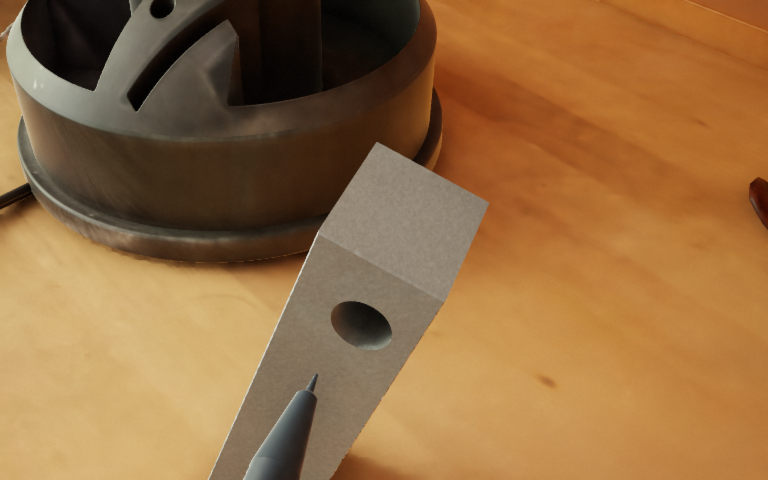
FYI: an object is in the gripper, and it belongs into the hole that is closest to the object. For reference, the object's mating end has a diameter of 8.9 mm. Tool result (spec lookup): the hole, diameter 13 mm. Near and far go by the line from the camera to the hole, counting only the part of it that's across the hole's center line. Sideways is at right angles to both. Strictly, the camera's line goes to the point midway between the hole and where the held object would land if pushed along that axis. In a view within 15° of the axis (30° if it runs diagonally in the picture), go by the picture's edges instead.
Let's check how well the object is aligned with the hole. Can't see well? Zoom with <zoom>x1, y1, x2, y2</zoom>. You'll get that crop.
<zoom>120, 150, 450, 480</zoom>
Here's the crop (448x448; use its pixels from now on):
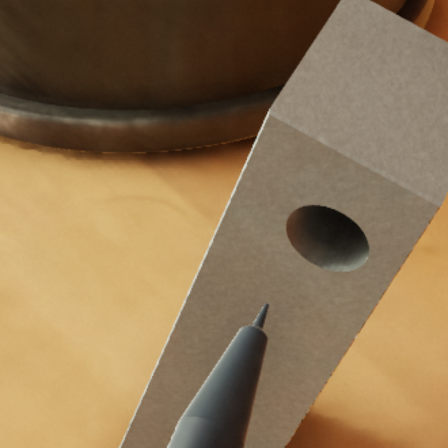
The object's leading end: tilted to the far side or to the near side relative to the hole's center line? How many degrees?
Near side, 9.8 degrees
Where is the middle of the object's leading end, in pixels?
[267, 303]
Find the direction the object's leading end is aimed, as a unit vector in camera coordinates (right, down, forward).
[0.31, -0.74, 0.59]
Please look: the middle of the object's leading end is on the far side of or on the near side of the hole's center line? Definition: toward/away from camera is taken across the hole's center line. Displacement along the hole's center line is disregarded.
Near side
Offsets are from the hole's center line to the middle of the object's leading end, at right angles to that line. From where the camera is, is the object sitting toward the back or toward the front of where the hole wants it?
front
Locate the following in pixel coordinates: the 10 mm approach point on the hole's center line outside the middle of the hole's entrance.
[301, 286]
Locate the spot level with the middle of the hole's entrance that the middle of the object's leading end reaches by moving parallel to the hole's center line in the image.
[312, 223]
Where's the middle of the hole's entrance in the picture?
[327, 239]
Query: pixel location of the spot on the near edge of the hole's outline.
[341, 212]
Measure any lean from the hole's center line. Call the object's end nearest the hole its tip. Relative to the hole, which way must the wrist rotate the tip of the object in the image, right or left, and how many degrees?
Right, 5.1 degrees
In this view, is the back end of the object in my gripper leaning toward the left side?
No
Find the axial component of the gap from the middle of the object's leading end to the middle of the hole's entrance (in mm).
16 mm
